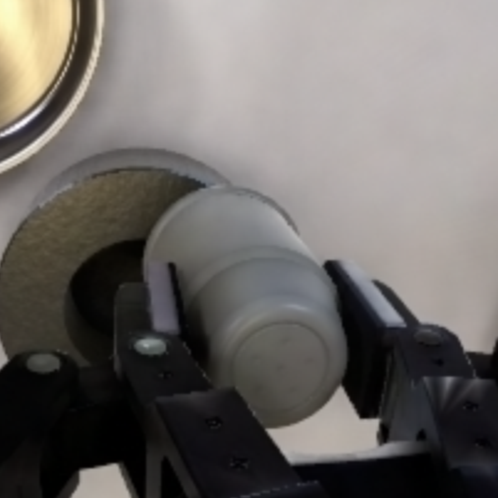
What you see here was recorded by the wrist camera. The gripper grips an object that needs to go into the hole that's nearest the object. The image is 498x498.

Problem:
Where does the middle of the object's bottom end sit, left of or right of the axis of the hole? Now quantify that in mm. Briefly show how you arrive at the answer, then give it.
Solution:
Leading end at (223, 263), hole at (140, 312)
Gap along the axis ≈ 6.4 mm
Pushed straight in, it lands at (220, 255)
Its miss has a component of 88.8 px right
Scale that way ≈ 3.37 px/mm
Offset = 88.8 / 3.37 = 26.4 mm
=> 26.4 mm right
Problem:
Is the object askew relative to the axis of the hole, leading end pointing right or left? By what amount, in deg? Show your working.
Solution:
Leading end at (223, 263)
50 mm back along its center line: (258, 328)
If it were straight, that would be at (251, 341)
The difference has a component of 8.3 px right
At about 4.53 px/mm, that's 8.3 / 4.53 = 1.8 mm
Its rear end leans asin(1.8 / 50) = 2° that way, so its leading end points left
=> 2 degrees left
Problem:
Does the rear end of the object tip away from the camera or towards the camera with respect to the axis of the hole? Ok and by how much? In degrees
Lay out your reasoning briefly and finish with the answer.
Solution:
Leading end at (223, 263)
50 mm back along its center line: (258, 328)
If it were straight, that would be at (251, 341)
The difference has a component of 11.8 px towards the camera
At about 4.02 px/mm, that's 11.8 / 4.02 = 2.9 mm
Its rear end leans asin(2.9 / 50) = 3° that way, so its leading end points away from the camera
=> 3 degrees towards
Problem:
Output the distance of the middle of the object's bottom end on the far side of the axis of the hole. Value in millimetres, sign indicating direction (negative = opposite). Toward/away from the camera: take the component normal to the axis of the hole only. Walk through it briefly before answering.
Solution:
Leading end at (223, 263), hole at (140, 312)
Gap along the axis ≈ 6.4 mm
Pushed straight in, it lands at (220, 255)
Its miss has a component of 40.8 px towards the camera
Scale that way ≈ 3.1 px/mm
Offset = 40.8 / 3.1 = 13.2 mm
=> -13.2
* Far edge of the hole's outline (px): (154, 378)
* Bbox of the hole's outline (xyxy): [63, 238, 218, 379]
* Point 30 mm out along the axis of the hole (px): (142, 359)
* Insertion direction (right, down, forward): [0.02, -0.25, 0.97]
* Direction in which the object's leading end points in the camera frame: [-0.01, -0.18, 0.98]
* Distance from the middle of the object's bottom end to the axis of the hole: 29.4 mm
